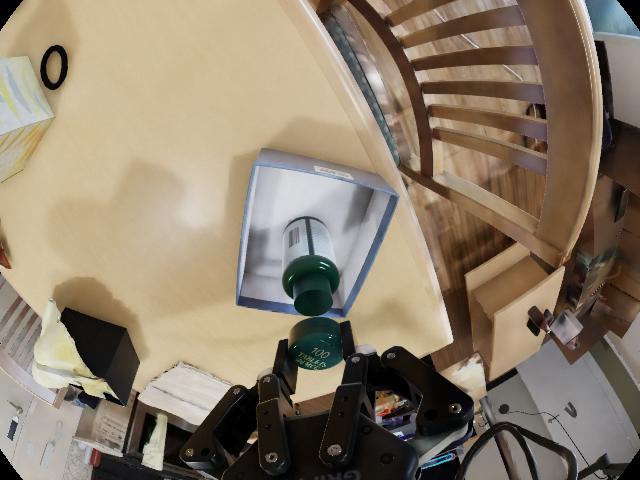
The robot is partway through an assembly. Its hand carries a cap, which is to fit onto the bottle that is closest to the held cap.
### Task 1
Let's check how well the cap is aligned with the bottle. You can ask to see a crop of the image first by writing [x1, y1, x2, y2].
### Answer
[250, 270, 360, 380]
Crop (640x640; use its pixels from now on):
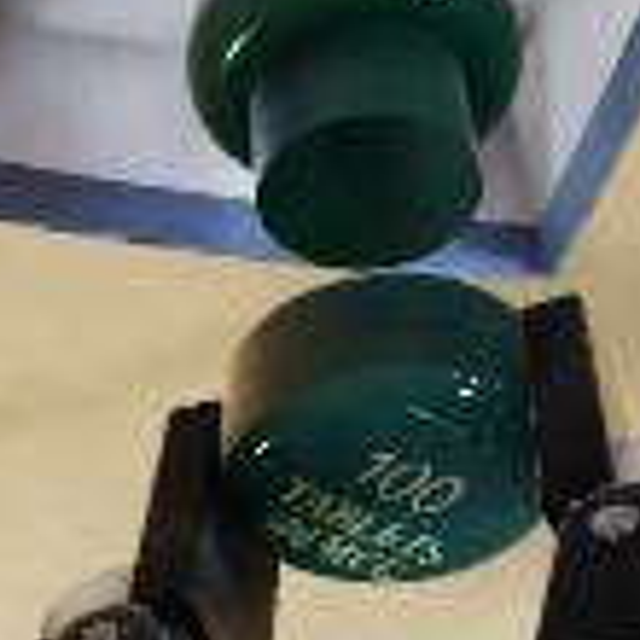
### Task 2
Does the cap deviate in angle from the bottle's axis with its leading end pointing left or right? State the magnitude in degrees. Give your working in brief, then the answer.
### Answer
Leading end at x=386, y=383
10 mm back along its center line: x=392, y=444
If it were straight, that would be at x=394, y=449
The difference has a component of 0.8 px left
At about 8.51 px/mm, that's 0.8 / 8.51 = 0.1 mm
Its back end leans asin(0.1 / 10) = 1° that way, so its leading end points right
=> 1° right
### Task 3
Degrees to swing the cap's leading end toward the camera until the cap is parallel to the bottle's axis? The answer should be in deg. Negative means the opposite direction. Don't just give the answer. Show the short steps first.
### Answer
If it were straight, the cap would be seen about 54° from end-on
It's seen about 48° from end-on
Its back end leans 54 - 48 = 6° toward the camera, so its leading end points away from the camera
=> 6
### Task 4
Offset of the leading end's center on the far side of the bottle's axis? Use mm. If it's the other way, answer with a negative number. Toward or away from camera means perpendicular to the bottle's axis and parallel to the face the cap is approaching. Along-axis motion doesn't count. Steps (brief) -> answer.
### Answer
Leading end at x=386, y=383, bottle at x=370, y=197
Gap along the axis ≈ 30.3 mm
Pushed straight on, it lands at x=365, y=206
Its miss has a component of 8.6 px away from the camera
Scale that way ≈ 5.01 px/mm
Offset = 8.6 / 5.01 = 1.7 mm
=> 1.7
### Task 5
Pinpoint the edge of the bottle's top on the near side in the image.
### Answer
x=361, y=114
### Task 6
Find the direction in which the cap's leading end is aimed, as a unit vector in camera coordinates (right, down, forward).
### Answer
[-0.09, -0.46, 0.89]
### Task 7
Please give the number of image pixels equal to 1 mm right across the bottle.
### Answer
7.4
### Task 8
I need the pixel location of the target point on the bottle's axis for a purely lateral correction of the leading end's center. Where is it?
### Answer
x=391, y=374
